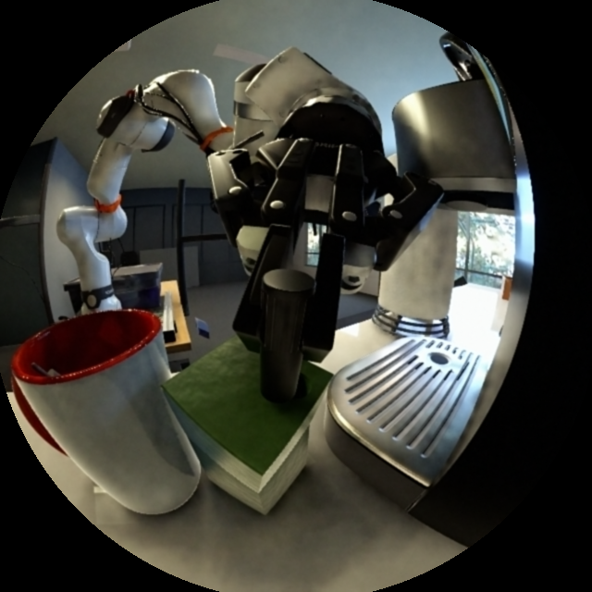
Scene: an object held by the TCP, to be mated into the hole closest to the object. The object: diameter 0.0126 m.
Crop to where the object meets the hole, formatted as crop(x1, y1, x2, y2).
crop(210, 280, 380, 450)
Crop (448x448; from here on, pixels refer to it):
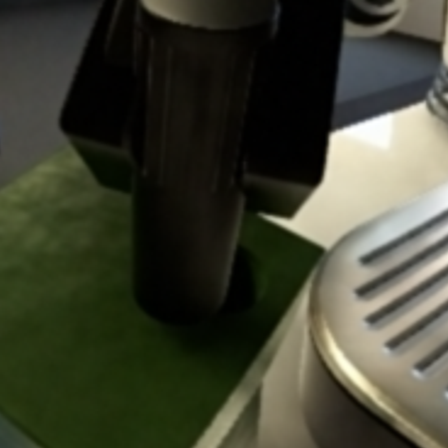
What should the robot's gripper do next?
Swing the object's tail end 3° right, pivoting on its leading end. Move the object 5.2 mm right and 6.3 mm to the far side. Then push it straight in.
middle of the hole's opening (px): (220, 274)
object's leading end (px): (178, 287)
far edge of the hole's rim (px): (227, 241)
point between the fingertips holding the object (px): (190, 188)
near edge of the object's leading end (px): (168, 325)
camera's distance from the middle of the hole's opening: 8.3 cm
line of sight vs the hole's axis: 38°
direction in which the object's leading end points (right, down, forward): [-0.11, 0.87, 0.48]
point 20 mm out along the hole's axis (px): (247, 176)
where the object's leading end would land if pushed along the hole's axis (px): (176, 300)
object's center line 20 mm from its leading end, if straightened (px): (199, 182)
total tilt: 3°
